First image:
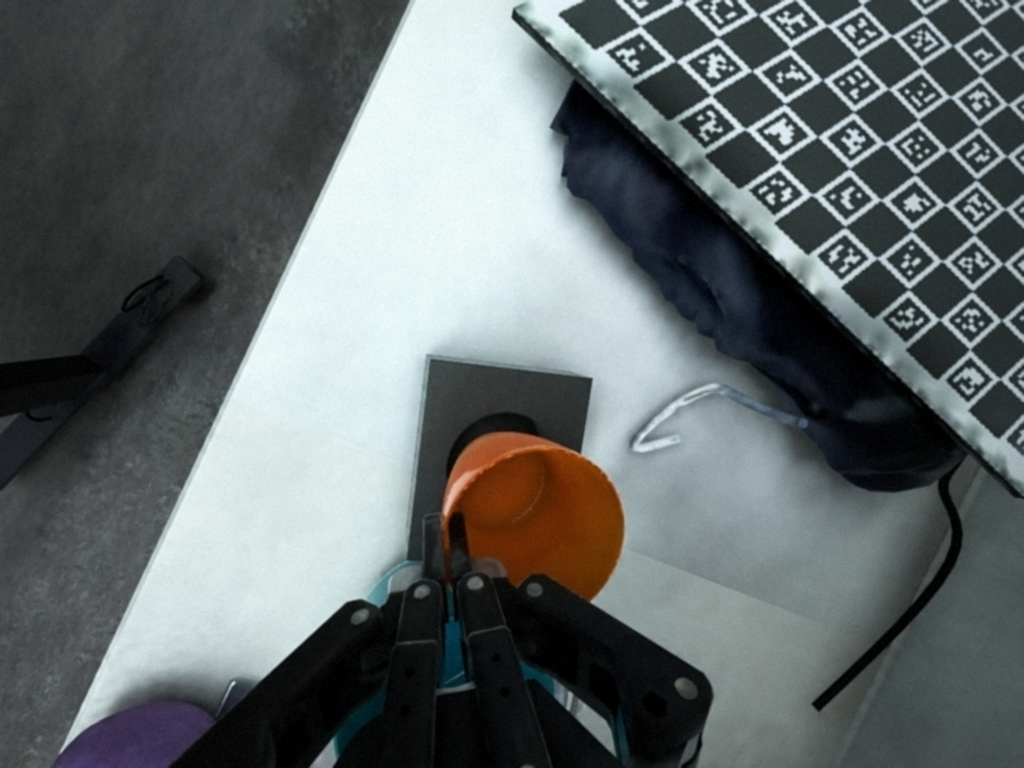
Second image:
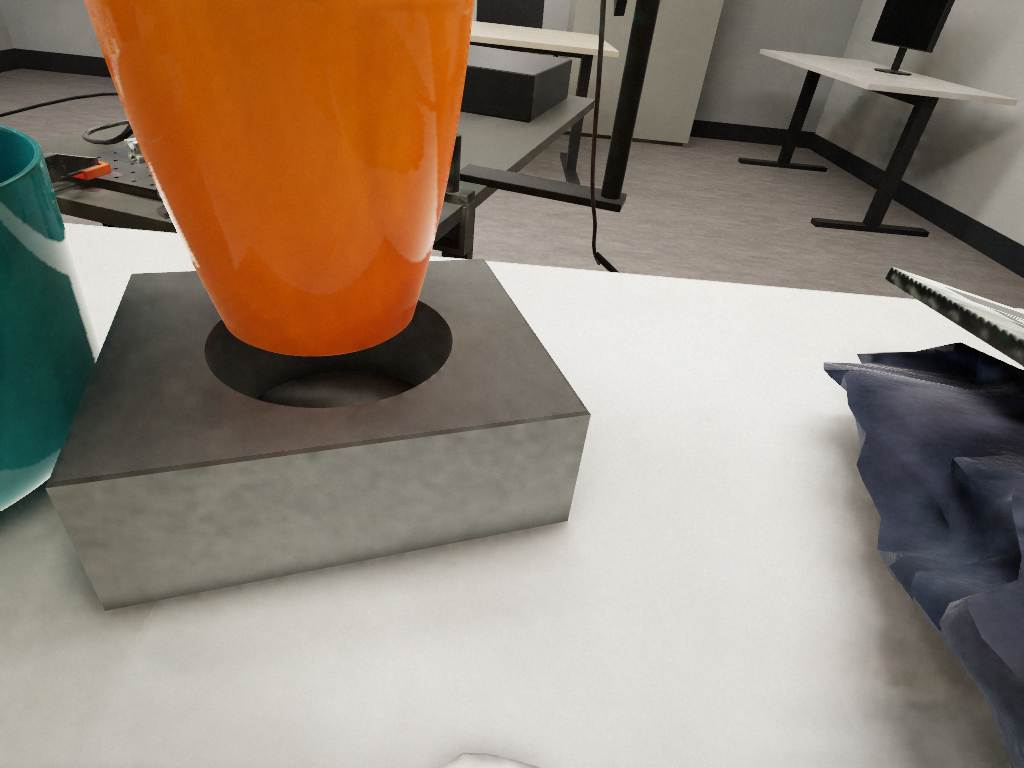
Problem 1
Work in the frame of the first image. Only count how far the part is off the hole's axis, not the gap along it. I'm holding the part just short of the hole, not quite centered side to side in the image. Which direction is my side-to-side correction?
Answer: Rightward.
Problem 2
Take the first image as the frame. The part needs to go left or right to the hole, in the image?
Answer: Right
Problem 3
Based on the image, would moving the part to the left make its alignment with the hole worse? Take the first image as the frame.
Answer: Yes
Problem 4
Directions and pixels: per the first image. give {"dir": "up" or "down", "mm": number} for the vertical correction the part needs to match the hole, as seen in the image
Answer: {"dir": "up", "mm": 2}
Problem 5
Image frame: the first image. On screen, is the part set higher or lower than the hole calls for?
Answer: lower
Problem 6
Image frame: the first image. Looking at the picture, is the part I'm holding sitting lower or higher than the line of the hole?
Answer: lower
